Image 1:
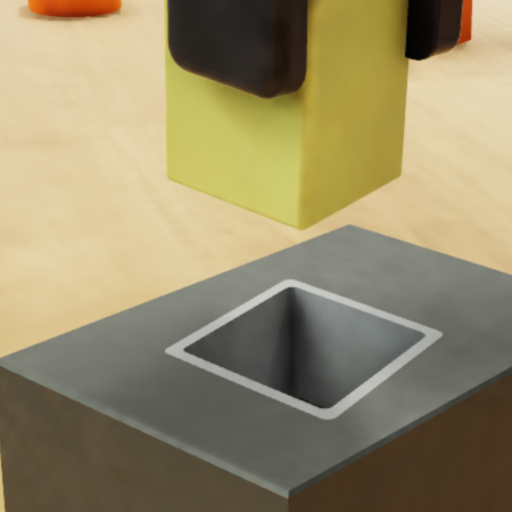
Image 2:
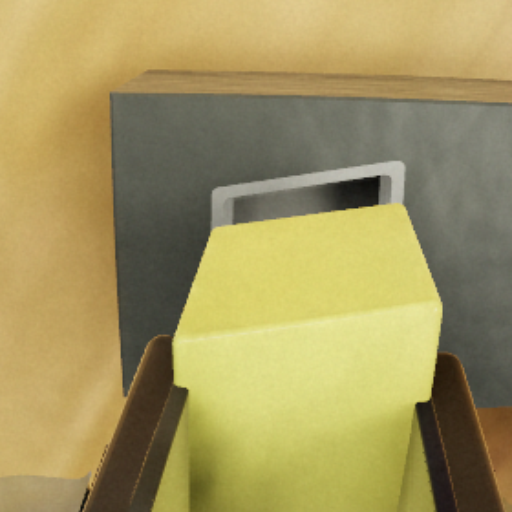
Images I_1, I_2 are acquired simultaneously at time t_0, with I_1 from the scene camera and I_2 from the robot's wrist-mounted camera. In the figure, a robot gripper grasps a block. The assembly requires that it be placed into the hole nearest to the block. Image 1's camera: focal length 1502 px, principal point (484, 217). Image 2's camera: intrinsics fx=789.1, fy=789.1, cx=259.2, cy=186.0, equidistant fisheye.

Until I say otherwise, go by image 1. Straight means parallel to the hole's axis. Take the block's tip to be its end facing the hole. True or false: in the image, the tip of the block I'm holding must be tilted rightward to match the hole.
True
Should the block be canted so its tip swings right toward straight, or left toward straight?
Right
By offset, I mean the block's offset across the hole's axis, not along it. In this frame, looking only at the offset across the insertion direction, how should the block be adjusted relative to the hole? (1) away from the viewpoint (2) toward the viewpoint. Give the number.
2
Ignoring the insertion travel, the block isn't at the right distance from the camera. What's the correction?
Bring it closer to the camera.
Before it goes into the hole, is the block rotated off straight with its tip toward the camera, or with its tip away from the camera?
It's rotated with its tip away from the camera.
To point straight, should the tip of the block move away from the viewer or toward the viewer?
toward
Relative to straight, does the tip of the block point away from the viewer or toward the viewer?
away
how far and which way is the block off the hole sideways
2.9 mm left
